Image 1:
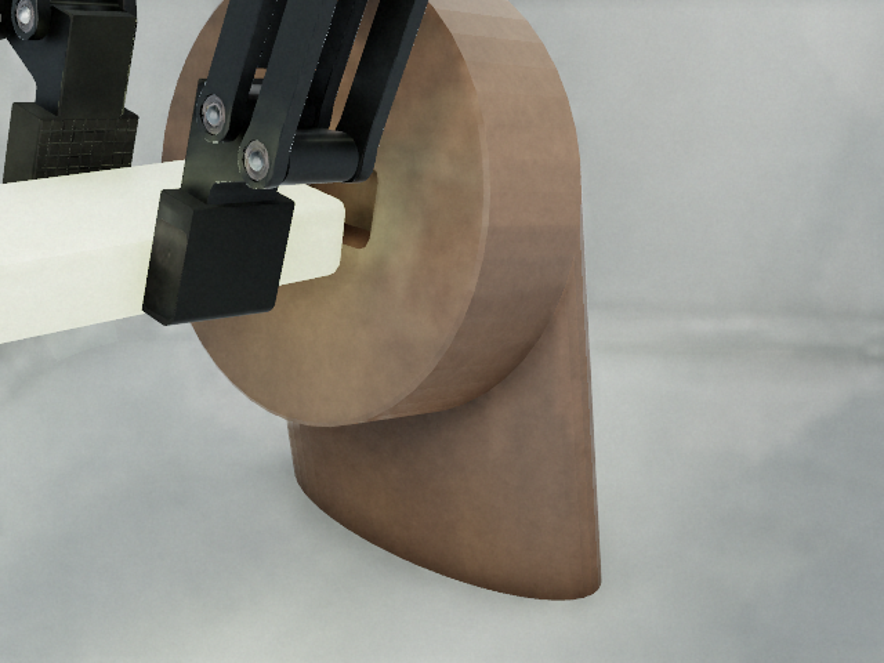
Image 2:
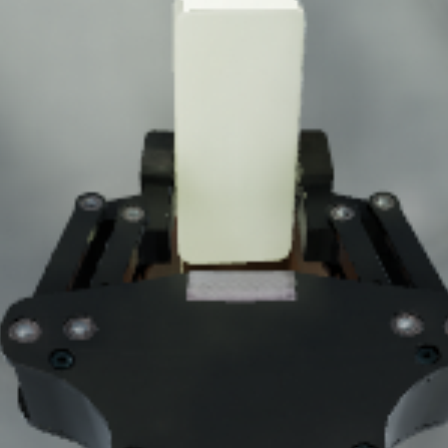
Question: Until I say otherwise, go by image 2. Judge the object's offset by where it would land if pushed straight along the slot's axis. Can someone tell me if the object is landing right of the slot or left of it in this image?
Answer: It's landing left of it.
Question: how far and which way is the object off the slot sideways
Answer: 1.7 mm left
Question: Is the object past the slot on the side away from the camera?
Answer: Yes
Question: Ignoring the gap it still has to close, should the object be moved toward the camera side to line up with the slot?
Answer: Yes
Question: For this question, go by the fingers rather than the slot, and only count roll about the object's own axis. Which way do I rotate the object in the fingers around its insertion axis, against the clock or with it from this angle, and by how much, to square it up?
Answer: With the clock, 3°
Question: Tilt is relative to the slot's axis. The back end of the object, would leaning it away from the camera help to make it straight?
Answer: No
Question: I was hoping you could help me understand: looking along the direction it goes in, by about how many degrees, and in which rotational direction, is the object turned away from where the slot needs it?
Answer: 5° clockwise
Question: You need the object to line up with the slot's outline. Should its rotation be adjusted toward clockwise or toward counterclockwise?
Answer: It should be adjusted toward counterclockwise.
